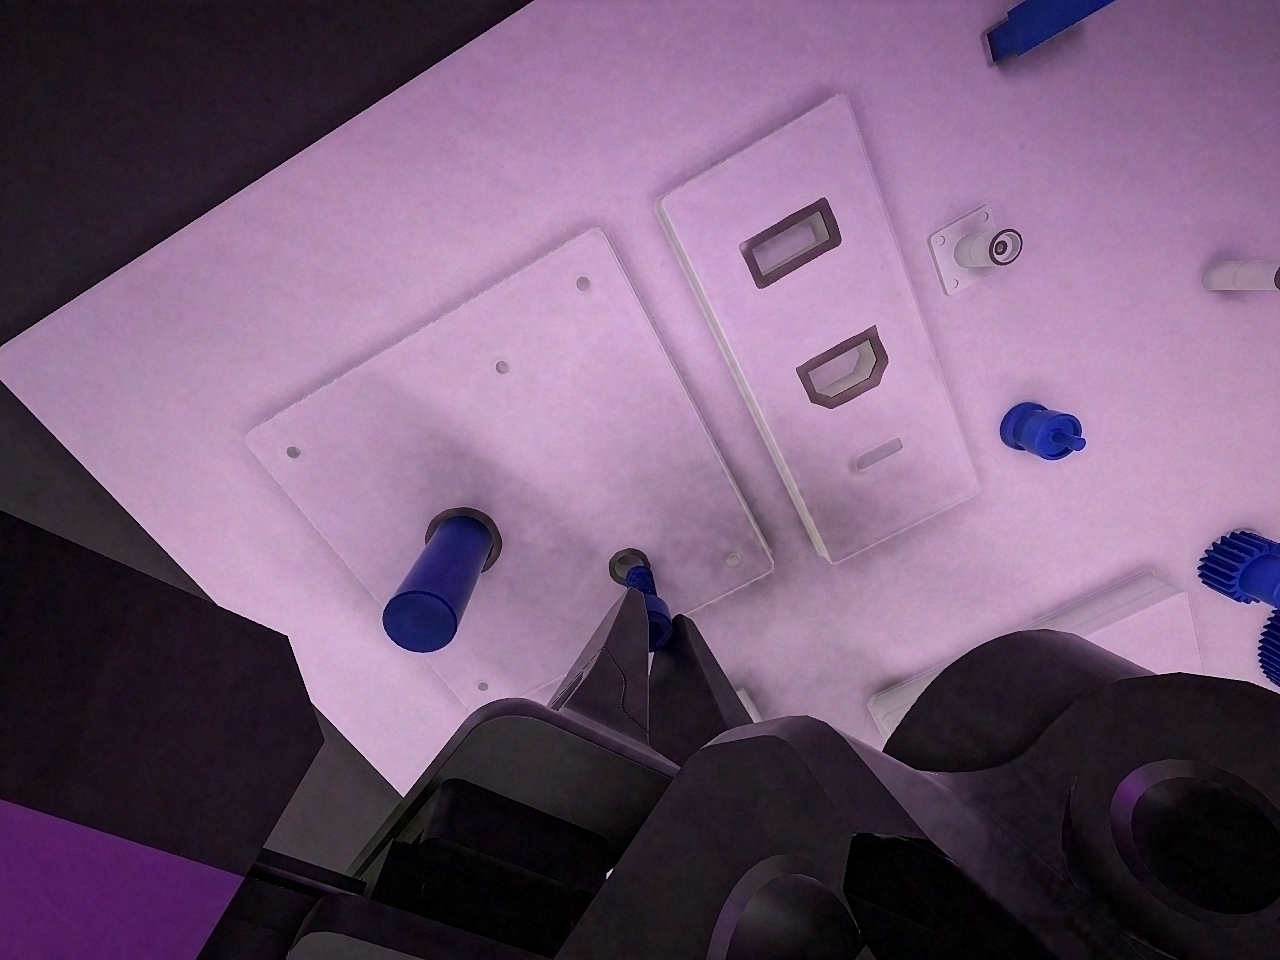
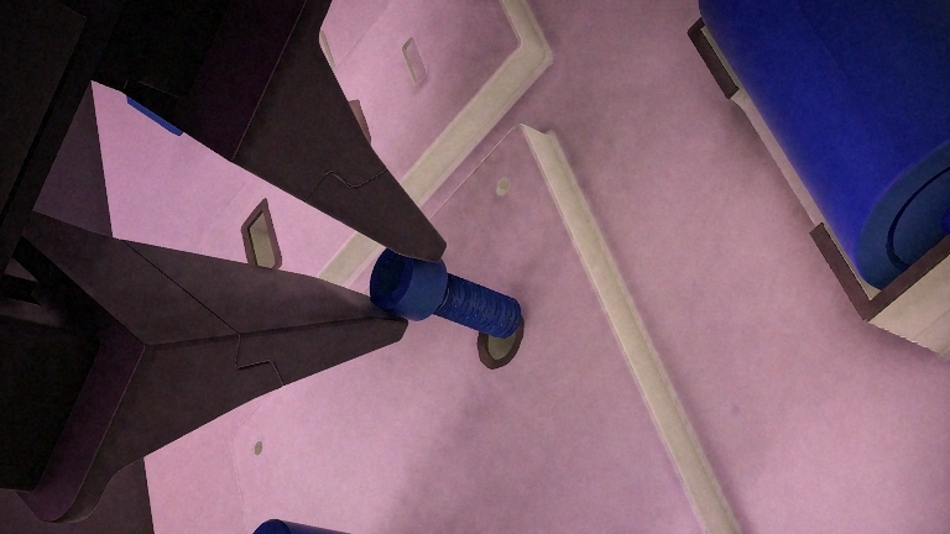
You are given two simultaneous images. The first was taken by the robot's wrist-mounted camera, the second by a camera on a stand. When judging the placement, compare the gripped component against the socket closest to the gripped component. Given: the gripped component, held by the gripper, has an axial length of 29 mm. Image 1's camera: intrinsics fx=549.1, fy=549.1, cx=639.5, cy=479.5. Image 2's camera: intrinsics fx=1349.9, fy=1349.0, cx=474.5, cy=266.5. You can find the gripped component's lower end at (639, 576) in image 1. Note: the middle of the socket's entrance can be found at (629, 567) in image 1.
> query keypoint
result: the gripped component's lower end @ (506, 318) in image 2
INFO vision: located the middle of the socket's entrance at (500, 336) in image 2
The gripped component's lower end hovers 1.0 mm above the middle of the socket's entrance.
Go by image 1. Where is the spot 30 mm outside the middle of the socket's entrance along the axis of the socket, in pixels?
(635, 625)

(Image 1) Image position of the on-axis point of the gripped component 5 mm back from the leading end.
(640, 585)

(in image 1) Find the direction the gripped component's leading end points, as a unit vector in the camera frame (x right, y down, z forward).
[-0.07, -0.33, 0.94]

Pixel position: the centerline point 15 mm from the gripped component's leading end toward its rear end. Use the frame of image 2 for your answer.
(447, 297)

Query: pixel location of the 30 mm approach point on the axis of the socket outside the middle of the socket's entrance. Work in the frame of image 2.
(377, 296)

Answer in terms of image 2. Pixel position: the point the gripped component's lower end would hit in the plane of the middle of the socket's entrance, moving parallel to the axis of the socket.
(510, 319)

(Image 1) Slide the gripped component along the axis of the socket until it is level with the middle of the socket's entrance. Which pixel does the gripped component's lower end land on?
(639, 575)

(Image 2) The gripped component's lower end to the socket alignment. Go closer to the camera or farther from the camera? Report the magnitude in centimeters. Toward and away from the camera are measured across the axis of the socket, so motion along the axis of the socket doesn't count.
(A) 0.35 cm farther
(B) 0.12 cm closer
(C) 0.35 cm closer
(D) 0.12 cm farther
D

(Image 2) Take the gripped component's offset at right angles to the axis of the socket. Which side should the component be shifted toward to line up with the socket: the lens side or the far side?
the far side
